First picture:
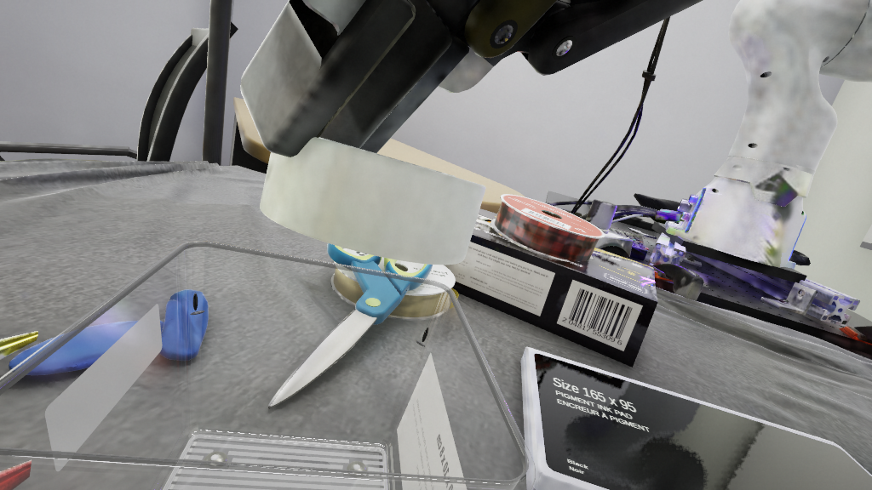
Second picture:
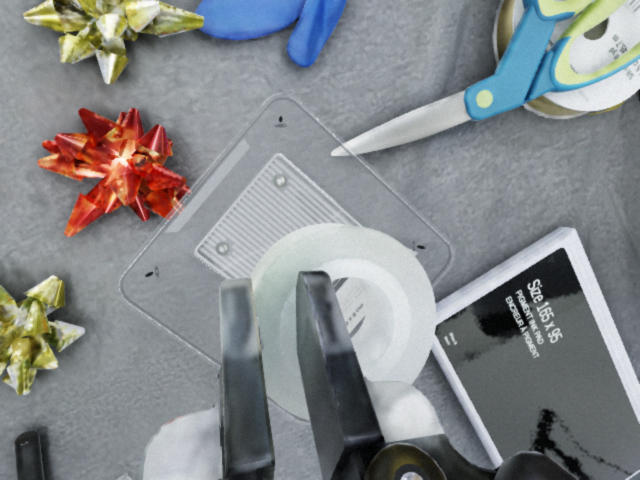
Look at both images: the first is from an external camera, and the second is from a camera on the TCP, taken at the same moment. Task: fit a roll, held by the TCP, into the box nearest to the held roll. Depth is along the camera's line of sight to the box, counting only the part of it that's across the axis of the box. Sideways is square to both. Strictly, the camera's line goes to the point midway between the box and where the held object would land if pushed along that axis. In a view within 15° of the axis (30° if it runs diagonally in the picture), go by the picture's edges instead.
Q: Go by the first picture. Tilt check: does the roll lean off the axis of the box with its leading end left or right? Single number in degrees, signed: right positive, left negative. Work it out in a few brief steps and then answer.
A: Leading end at [366, 230]
10 mm back along its center line: [376, 193]
If it were straight, that would be at [374, 193]
The difference has a component of 1.8 px right
At about 3.96 px/mm, that's 1.8 / 3.96 = 0.5 mm
Its rear end leans asin(0.5 / 10) = 3° that way, so its leading end points left
Answer: -3
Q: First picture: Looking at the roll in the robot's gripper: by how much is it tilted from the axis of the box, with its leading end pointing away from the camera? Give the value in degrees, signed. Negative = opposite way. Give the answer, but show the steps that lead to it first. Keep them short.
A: If it were straight, the roll would be seen about 74° from end-on
It's seen about 80° from end-on
Its rear end leans 80 - 74 = 6° away from the camera, so its leading end points toward the camera
Answer: -6
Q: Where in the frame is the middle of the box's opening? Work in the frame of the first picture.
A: [313, 324]
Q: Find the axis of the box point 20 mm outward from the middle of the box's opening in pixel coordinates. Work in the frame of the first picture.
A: [325, 257]
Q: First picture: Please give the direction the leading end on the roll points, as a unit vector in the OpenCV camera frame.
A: [-0.27, 0.95, 0.17]
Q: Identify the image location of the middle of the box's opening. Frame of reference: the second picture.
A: [296, 270]
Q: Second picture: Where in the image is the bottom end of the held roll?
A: [327, 307]
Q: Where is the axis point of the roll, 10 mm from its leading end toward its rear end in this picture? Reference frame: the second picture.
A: [337, 316]
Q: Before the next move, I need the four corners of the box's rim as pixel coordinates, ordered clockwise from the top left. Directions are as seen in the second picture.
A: [281, 89], [457, 253], [309, 428], [112, 290]
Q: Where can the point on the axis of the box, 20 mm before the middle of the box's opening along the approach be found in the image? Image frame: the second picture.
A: [302, 283]
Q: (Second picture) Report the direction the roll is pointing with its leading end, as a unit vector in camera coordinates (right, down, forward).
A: [-0.25, -0.09, 0.96]
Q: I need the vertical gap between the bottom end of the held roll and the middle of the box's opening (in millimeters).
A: 29.0
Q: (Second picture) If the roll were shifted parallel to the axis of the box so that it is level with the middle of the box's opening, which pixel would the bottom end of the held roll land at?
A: [315, 283]
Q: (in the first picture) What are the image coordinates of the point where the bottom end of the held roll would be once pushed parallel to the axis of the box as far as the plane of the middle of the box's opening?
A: [346, 328]
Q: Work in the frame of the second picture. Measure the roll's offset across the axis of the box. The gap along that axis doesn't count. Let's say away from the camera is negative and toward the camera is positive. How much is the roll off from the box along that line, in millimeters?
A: -8.0 mm
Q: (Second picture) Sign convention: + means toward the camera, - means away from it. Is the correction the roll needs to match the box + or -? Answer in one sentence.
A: The correction is +.
